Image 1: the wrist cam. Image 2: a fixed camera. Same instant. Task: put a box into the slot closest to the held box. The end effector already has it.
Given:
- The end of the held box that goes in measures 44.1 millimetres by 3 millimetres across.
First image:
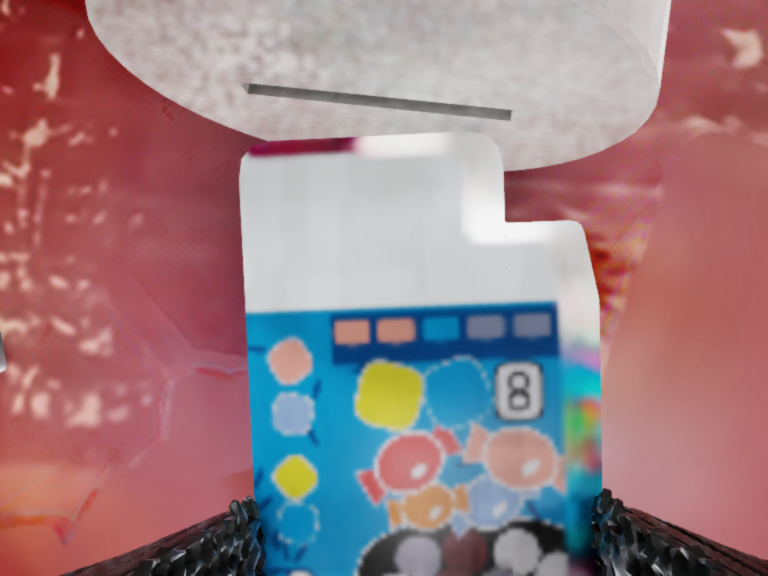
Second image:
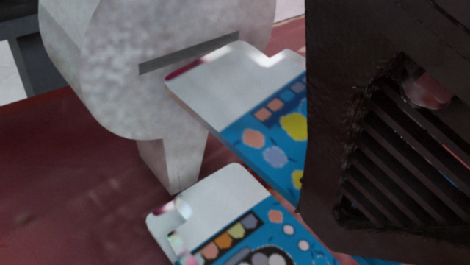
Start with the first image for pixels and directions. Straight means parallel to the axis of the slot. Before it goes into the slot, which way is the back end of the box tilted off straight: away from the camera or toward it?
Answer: The back end is tilted 5° away from the camera.
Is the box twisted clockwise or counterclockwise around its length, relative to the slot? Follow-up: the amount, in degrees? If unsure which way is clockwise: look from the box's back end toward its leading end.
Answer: clockwise, 2 degrees
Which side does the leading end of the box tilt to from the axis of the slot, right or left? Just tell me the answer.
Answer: left
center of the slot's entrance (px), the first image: (373, 101)
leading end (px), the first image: (367, 137)
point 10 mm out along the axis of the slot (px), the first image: (365, 159)
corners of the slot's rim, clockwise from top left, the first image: (237, 82), (513, 110), (510, 121), (247, 93)
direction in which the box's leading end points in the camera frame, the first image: [-0.04, -1.00, -0.07]
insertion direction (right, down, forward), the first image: [0.14, -0.99, 0.04]
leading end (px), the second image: (202, 59)
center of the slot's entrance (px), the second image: (192, 51)
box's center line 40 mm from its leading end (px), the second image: (284, 125)
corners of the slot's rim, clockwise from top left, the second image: (138, 64), (239, 30), (238, 40), (139, 75)
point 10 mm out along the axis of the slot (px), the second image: (208, 65)
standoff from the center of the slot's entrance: 6 mm
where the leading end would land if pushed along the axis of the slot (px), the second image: (192, 50)
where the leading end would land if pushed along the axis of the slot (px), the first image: (372, 100)
